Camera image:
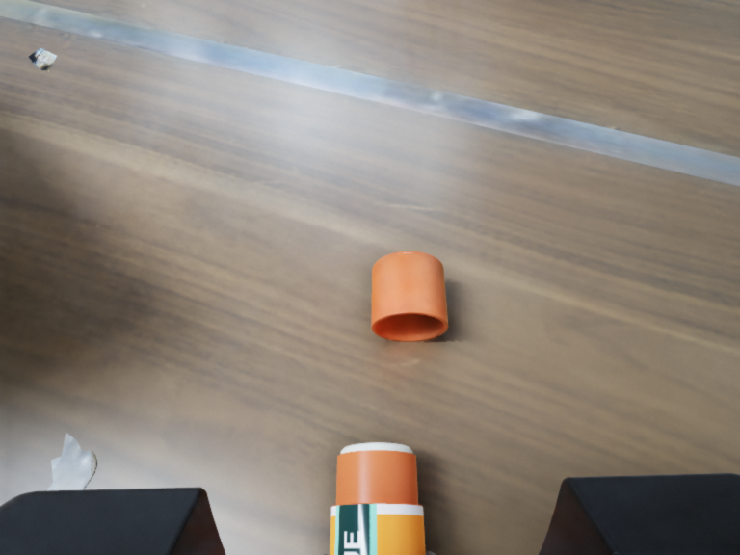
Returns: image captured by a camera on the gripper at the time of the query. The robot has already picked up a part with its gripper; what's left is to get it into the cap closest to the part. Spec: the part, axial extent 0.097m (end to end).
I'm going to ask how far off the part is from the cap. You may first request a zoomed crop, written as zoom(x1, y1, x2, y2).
zoom(270, 205, 620, 555)
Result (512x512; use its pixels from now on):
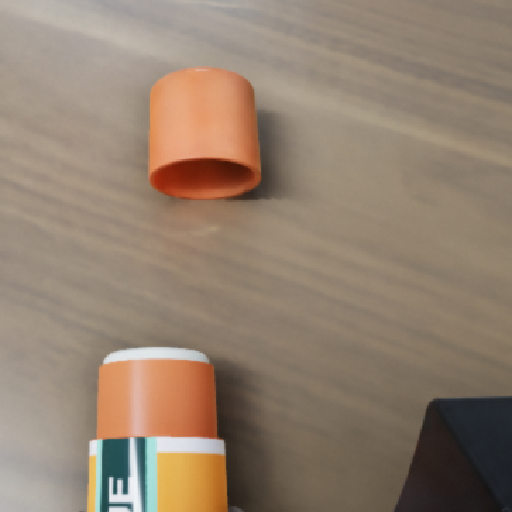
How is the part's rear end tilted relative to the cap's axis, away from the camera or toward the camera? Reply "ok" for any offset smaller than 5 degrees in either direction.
ok
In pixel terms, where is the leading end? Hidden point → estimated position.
[156, 356]
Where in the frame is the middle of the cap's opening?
[204, 180]
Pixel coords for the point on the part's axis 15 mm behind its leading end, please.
[157, 432]
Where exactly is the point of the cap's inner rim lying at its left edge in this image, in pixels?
[153, 180]
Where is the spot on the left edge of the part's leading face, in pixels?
[104, 357]
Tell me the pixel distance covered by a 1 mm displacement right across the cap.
4.1
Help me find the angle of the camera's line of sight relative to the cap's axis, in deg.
68
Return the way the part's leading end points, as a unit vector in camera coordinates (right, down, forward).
[0.00, -0.87, 0.49]
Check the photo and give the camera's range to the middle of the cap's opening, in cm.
17.3 cm
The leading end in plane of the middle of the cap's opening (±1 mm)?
No
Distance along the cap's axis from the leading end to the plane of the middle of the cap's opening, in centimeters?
4.1 cm
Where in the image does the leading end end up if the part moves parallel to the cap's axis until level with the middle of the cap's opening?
[156, 180]
